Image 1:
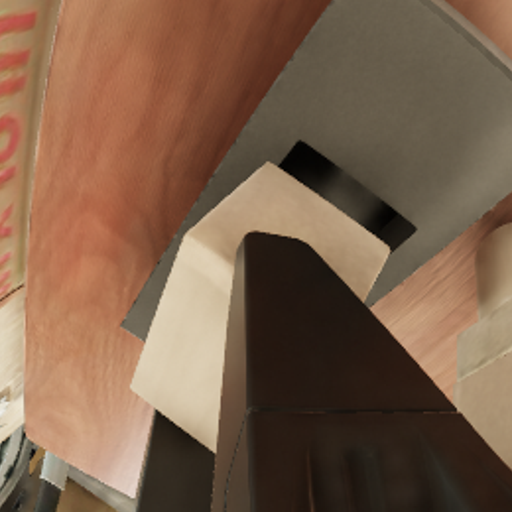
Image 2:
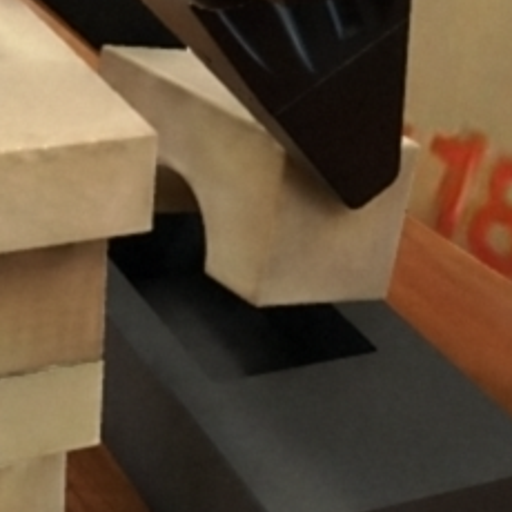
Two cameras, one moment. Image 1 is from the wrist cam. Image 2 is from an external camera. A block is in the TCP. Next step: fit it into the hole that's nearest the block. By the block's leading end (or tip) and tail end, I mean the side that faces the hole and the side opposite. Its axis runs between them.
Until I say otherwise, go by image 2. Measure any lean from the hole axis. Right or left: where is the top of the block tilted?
right
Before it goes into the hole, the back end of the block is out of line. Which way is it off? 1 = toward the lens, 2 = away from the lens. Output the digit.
2
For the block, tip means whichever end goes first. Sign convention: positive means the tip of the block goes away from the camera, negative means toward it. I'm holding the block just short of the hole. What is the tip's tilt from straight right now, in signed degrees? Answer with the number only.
-9
